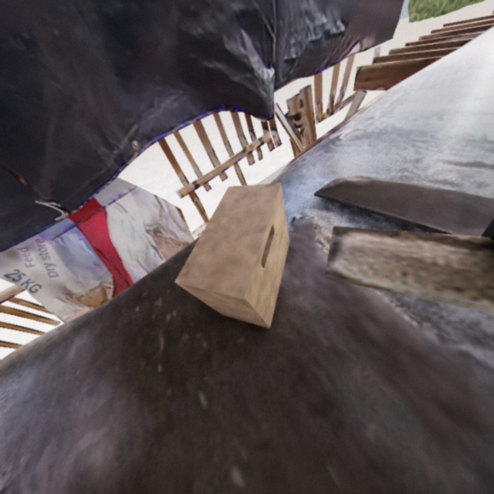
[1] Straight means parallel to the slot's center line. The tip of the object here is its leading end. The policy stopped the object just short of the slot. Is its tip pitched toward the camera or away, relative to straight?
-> Its tip is pitched away from the camera.

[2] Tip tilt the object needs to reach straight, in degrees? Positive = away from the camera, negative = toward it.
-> -3°

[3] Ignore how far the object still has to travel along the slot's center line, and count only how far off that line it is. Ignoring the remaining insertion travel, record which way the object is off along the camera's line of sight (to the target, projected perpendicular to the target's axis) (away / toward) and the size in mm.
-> Toward, 5 mm

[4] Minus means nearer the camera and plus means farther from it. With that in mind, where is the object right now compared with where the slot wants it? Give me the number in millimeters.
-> -5 mm

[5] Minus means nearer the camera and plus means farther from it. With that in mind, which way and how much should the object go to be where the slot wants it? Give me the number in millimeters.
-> +5 mm

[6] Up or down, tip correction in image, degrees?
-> Down 3°

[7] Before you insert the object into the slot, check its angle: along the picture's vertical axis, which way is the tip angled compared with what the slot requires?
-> Up
